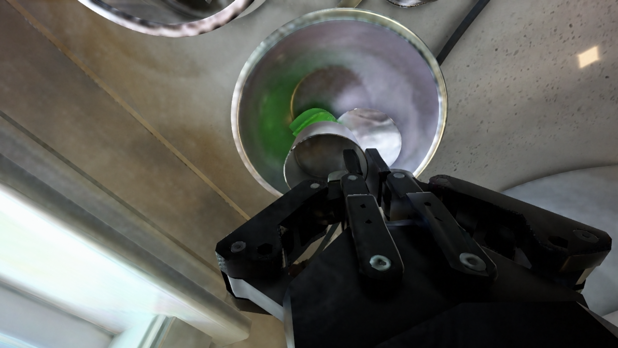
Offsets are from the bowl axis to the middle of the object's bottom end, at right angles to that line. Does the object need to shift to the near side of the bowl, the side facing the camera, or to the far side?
far
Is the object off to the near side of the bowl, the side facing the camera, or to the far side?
near
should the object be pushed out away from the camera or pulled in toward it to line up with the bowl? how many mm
pushed out away from the camera, 13 mm
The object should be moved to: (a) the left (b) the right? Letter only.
b
